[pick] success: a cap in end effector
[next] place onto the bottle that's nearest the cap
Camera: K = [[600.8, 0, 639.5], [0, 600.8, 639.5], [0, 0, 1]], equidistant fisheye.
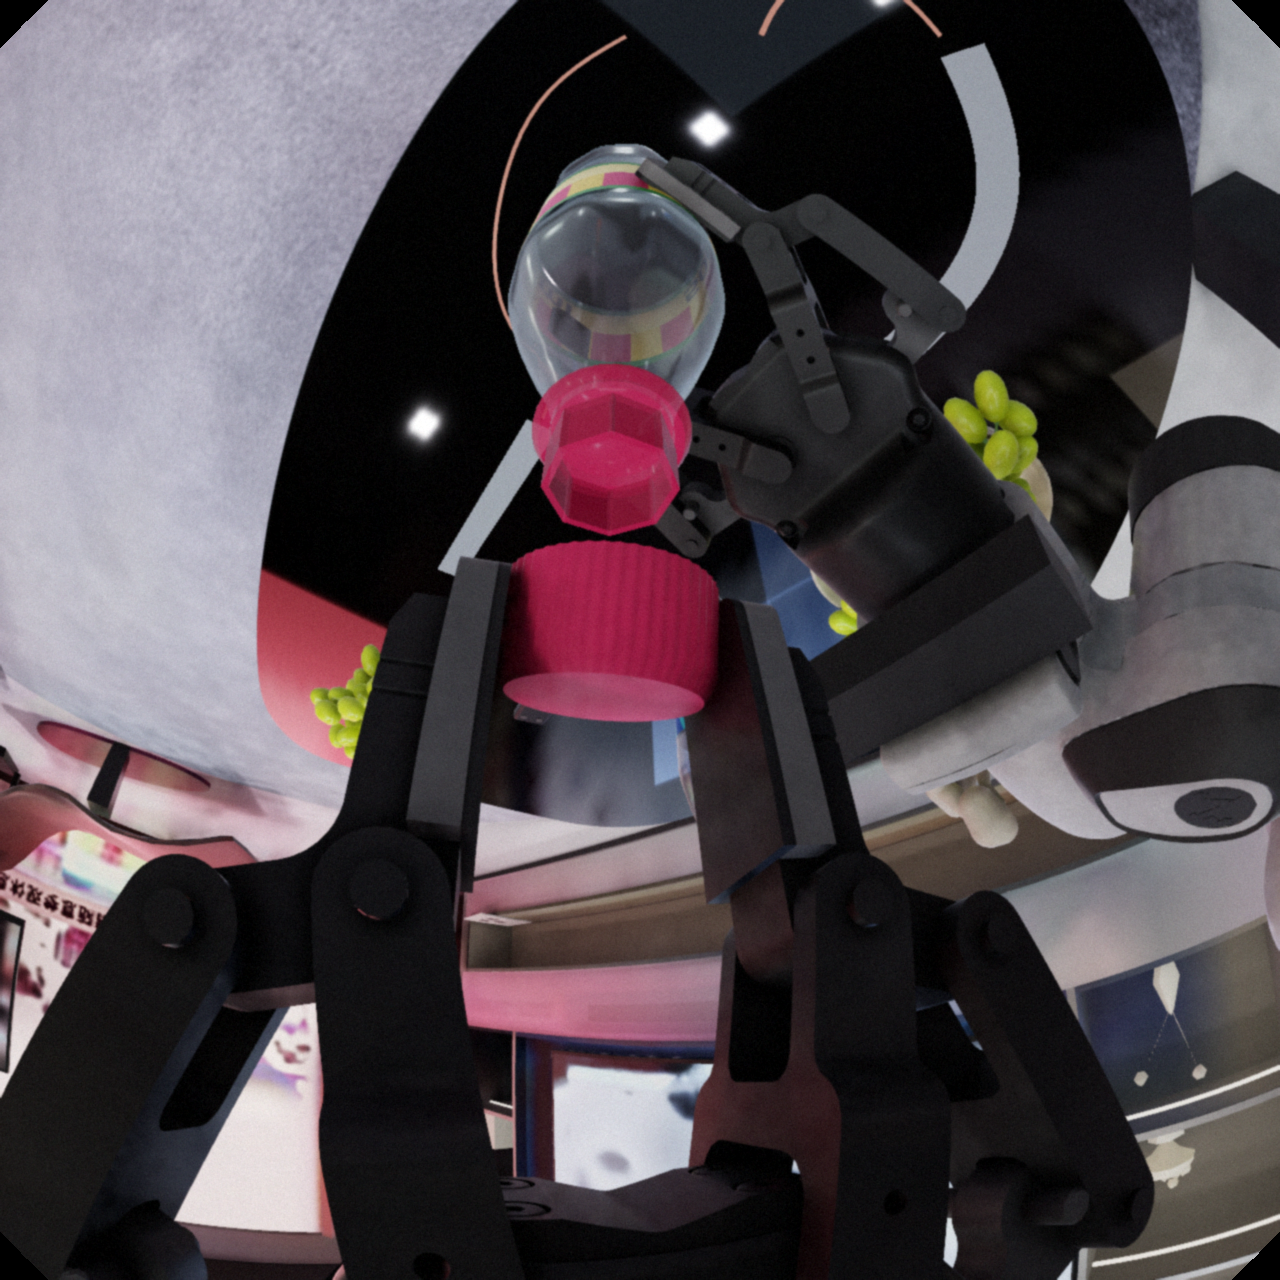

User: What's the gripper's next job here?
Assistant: Tilt the cap's back end 3.9° right and 16.0° to the near side, pivoting on its leading end. Move the cap 4.7 mm to the far side. Then guide it straight on.
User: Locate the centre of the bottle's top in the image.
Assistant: (610, 487)
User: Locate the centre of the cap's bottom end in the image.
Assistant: (611, 591)
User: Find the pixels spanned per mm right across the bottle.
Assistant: 5.6
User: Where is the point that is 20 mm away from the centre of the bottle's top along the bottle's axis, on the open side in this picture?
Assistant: (609, 570)
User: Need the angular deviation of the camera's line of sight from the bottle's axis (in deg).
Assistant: 40.5
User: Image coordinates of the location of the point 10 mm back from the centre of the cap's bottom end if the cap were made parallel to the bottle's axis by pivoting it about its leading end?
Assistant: (611, 649)
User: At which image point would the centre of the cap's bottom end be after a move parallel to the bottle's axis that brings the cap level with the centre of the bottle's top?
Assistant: (612, 467)
